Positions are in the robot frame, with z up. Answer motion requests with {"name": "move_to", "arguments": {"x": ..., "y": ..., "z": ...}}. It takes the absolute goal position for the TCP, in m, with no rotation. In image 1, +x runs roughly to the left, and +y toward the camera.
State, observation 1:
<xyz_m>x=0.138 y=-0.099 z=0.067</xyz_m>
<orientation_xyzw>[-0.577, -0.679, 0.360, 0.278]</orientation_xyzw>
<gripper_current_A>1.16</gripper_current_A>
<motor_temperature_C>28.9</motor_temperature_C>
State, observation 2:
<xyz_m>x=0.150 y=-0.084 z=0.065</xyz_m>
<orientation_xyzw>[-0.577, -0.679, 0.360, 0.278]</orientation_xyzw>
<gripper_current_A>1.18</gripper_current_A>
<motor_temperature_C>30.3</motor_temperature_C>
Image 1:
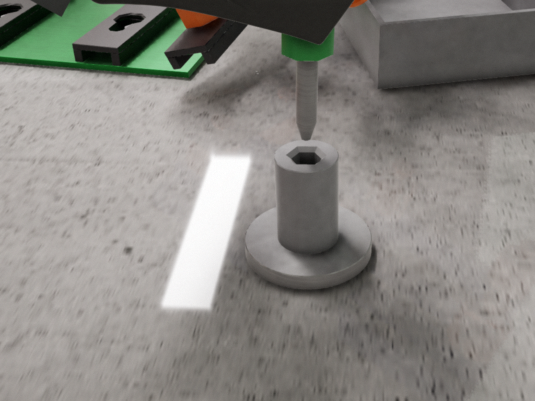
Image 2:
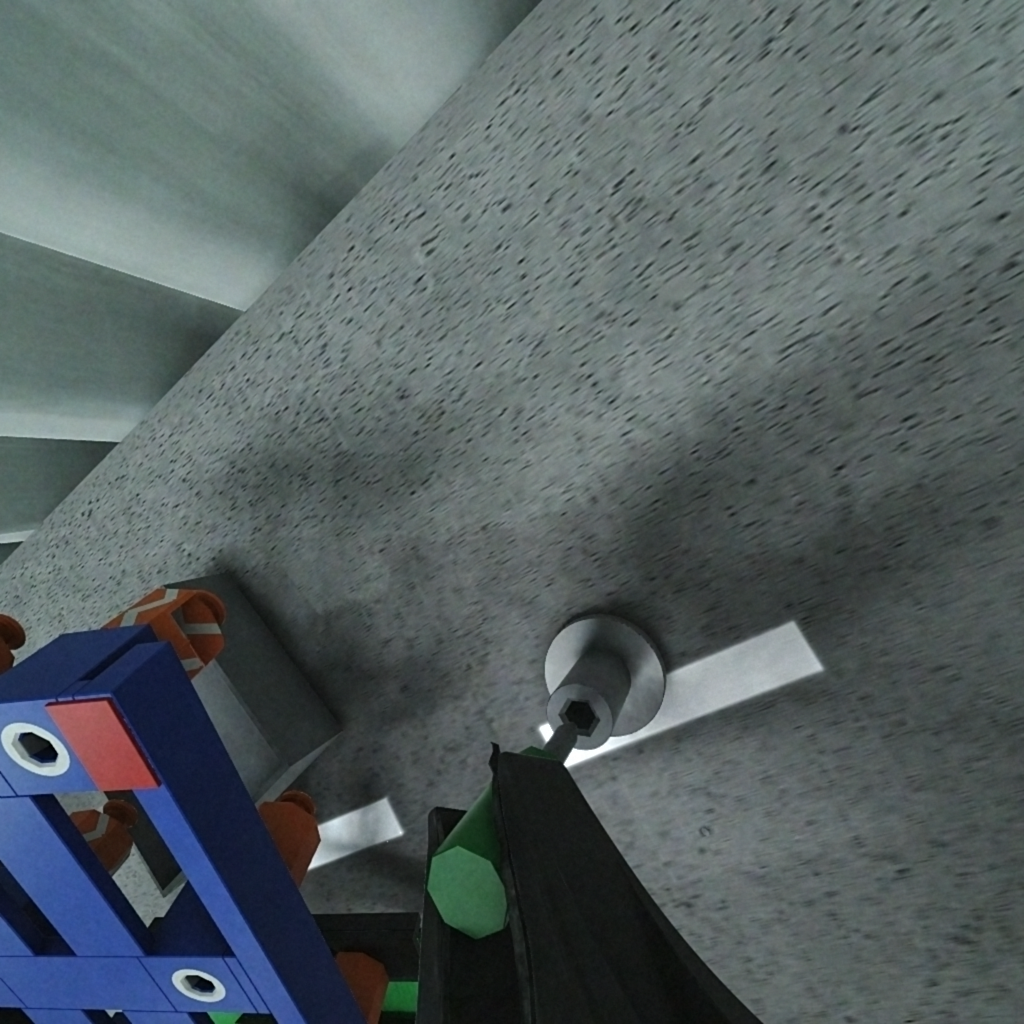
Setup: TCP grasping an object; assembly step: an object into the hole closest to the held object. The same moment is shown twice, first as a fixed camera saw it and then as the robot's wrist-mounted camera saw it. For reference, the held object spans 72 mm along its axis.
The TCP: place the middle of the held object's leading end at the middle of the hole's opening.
{"name": "move_to", "arguments": {"x": 0.150, "y": -0.083, "z": 0.059}}
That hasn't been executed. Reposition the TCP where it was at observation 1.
{"name": "move_to", "arguments": {"x": 0.138, "y": -0.099, "z": 0.067}}
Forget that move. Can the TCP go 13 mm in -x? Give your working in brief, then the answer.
Now at x=0.150 y=-0.084 z=0.065
Move by x=-0.013 y=0.000 z=0.000
x: 0.150 - 0.013 = 0.137
y: -0.084 + 0.000 = -0.084
z: 0.065 + 0.000 = 0.065
=> {"name": "move_to", "arguments": {"x": 0.137, "y": -0.084, "z": 0.065}}
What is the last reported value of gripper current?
1.18 A
